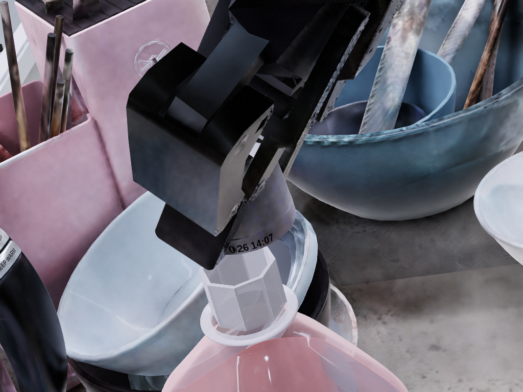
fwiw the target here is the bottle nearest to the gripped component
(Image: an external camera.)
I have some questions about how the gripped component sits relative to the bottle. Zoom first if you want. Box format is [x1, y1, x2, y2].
[160, 130, 410, 380]
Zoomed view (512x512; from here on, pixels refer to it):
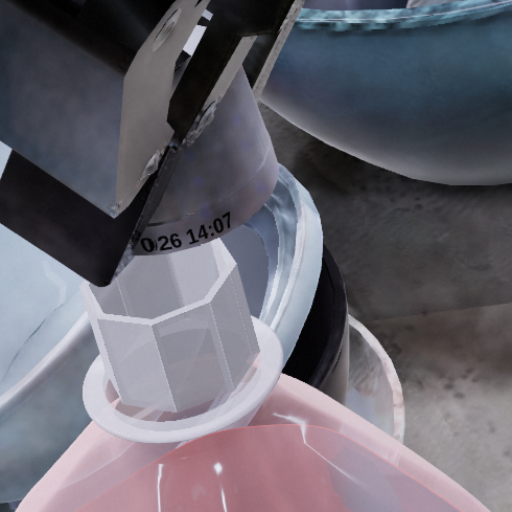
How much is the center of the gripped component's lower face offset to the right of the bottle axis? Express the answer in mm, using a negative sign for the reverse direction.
6.5
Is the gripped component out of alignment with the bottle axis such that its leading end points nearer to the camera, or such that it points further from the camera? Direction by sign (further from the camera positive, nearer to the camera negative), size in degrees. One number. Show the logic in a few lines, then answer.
If it were straight, the gripped component would be seen about 57° from end-on
It's seen about 58° from end-on
Its rear end leans 58 - 57 = 1° further from the camera, so its leading end points nearer to the camera
Final answer: -1
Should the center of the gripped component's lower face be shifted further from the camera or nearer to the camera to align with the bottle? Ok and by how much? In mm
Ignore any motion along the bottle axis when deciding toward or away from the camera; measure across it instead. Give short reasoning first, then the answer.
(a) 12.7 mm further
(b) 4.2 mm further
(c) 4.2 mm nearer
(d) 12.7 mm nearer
Leading end at (178, 194), bottle at (157, 275)
Gap along the axis ≈ 22.1 mm
Pushed straight on, it lands at (209, 309)
Its miss has a component of 47.1 px nearer to the camera
Scale that way ≈ 3.7 px/mm
Offset = 47.1 / 3.7 = 12.7 mm
Final answer: a
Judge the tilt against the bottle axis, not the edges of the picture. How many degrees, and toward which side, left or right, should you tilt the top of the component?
2 degrees, right
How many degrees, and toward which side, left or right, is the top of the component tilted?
2 degrees, left
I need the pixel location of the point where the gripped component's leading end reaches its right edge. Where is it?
(278, 162)
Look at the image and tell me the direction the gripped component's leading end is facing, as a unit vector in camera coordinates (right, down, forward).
[0.25, 0.82, 0.52]
